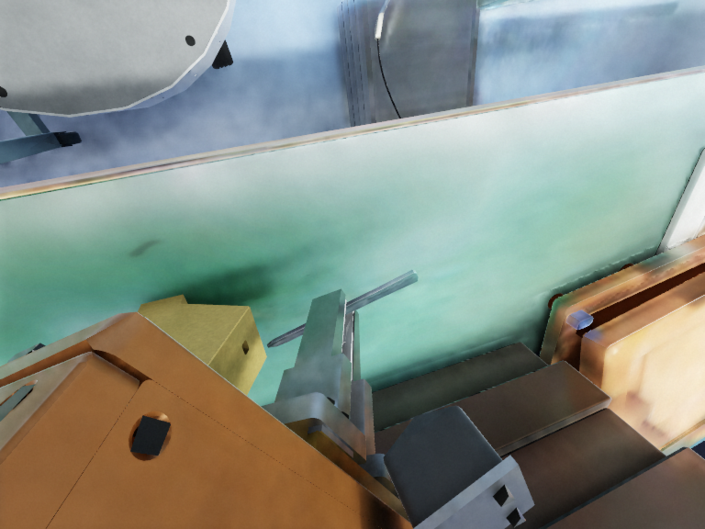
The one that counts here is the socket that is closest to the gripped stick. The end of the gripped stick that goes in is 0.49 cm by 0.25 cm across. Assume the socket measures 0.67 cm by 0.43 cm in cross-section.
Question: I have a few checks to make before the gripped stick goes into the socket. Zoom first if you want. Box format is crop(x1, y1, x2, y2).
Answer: crop(210, 270, 310, 370)
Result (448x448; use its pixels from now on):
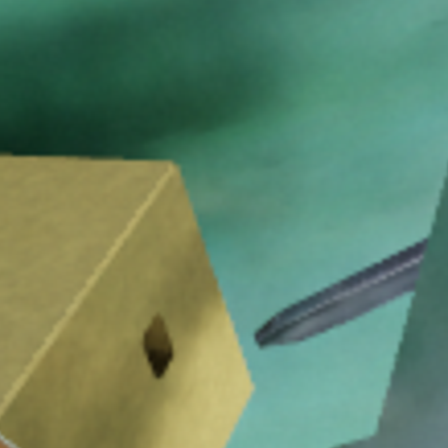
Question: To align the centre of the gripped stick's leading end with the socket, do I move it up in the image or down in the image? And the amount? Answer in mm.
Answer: 1.3 mm down
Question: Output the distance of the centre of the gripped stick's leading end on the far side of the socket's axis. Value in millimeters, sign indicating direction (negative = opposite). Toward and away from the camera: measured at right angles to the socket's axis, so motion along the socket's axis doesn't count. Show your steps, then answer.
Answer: Leading end at (258, 340), socket at (158, 346)
Gap along the axis ≈ 8.1 mm
Pushed straight in, it lands at (192, 336)
Its miss has a component of 31.7 px away from the camera
Scale that way ≈ 4.56 px/mm
Offset = 31.7 / 4.56 = 7.0 mm
So: 7.0
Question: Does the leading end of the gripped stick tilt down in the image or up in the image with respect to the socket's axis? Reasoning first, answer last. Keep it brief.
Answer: Leading end at (258, 340)
20 mm back along its center line: (414, 265)
If it were straight, that would be at (430, 351)
The difference has a component of 84.3 px up in the image
At about 9.46 px/mm, that's 84.3 / 9.46 = 8.9 mm
Its back end leans asin(8.9 / 20) = 26° that way, so its leading end points down in the image
So: down
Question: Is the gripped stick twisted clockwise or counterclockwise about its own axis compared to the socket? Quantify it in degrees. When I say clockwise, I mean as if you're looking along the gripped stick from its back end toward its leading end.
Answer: Hard to tell from this view: probably between 11 degrees clockwise and 30 degrees counterclockwise. I'd look again from closer, or from another side.
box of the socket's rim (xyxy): [140, 309, 175, 384]
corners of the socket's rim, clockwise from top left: (159, 309), (175, 353), (157, 384), (140, 339)
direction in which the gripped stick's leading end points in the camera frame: [-0.89, 0.44, 0.12]
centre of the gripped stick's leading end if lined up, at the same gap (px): (228, 351)
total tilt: 27 degrees
